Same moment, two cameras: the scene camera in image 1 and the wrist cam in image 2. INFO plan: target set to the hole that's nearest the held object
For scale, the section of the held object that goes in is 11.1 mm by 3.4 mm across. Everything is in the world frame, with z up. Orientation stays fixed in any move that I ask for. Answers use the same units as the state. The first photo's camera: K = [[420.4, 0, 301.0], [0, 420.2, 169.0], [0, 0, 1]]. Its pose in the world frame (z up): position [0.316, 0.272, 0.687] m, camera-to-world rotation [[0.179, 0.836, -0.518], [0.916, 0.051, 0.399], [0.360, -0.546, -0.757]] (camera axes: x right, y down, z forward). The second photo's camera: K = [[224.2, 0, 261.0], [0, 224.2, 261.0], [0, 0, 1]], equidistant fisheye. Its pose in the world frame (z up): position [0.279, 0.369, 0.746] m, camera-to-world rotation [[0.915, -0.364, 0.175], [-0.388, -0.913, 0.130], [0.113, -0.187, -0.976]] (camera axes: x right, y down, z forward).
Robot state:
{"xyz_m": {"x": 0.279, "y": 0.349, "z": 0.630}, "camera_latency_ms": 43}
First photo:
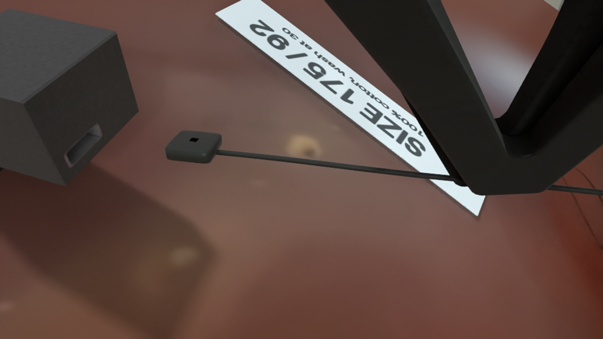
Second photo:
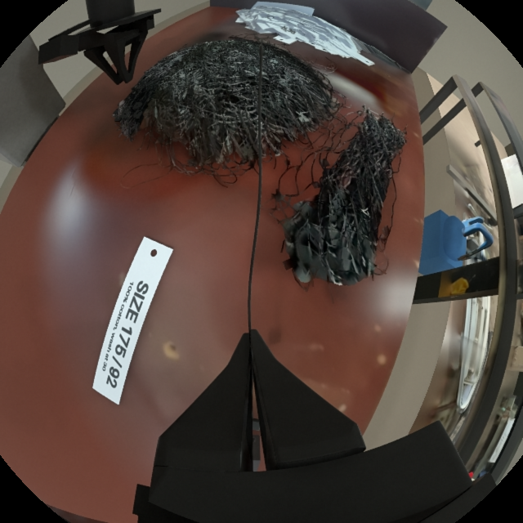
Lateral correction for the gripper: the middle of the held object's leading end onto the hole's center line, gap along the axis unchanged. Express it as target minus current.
{"x": 0.002, "y": 0.003, "z": -0.009}
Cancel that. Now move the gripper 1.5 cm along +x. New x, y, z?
{"x": 0.294, "y": 0.349, "z": 0.630}
